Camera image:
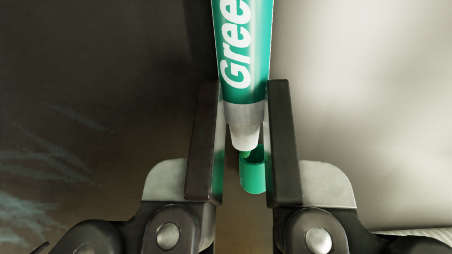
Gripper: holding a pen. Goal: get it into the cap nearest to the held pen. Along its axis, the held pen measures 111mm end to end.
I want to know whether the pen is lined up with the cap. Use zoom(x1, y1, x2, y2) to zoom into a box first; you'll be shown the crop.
zoom(180, 50, 360, 230)
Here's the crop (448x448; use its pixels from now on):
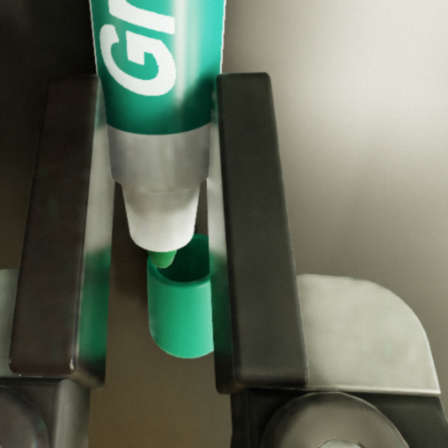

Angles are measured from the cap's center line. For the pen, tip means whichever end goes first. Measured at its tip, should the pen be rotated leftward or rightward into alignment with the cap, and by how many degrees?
Rightward, 6°

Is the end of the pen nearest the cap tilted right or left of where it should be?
left

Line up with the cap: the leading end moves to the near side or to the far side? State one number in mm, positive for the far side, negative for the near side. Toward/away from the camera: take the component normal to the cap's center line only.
8.4

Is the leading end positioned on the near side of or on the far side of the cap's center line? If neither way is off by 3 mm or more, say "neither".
near side

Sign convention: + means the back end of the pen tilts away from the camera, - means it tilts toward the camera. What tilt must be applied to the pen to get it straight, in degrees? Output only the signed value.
-4

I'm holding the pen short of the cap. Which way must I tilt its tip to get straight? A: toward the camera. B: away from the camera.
B

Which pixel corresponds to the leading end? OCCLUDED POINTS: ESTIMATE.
(162, 262)

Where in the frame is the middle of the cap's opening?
(185, 258)

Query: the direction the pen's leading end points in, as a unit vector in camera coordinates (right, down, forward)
[0.07, 0.84, 0.55]

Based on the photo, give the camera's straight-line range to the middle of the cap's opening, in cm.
10.1 cm

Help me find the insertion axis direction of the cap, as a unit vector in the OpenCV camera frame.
[0.18, 0.78, 0.60]

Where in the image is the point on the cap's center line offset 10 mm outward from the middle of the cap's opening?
(180, 222)

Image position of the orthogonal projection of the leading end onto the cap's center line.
(181, 229)

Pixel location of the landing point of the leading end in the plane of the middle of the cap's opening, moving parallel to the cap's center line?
(167, 292)
